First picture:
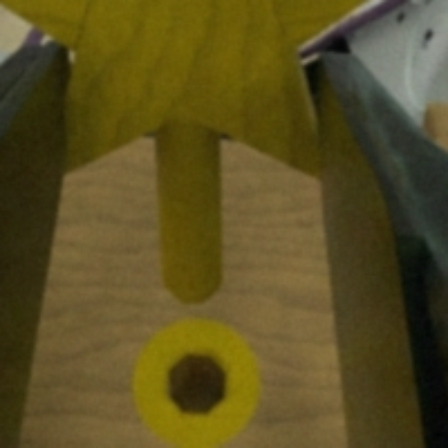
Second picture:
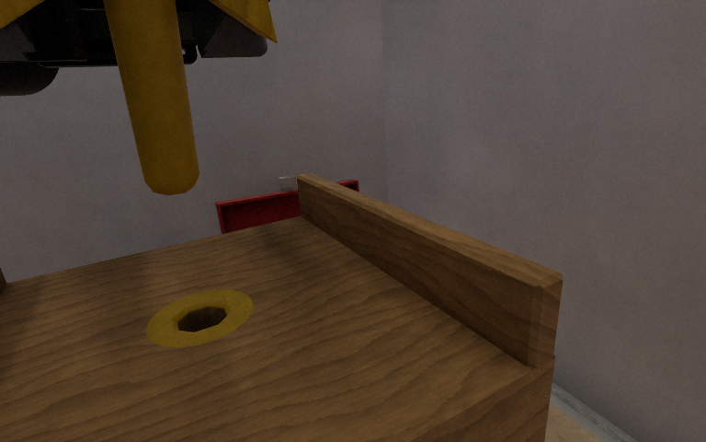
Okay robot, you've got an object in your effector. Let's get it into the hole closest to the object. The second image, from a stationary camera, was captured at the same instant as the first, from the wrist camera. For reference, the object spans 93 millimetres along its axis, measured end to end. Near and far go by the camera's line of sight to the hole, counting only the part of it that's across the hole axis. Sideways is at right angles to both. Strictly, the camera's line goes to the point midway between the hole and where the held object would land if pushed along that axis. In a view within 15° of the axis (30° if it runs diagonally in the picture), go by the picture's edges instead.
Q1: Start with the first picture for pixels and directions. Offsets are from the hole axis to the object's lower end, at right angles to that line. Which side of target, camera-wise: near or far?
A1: Far.

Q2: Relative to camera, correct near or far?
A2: Near

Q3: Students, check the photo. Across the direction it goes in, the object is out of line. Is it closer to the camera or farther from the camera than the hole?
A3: Farther

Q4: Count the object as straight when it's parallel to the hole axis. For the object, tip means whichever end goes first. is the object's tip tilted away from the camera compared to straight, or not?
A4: no

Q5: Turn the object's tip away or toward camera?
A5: away
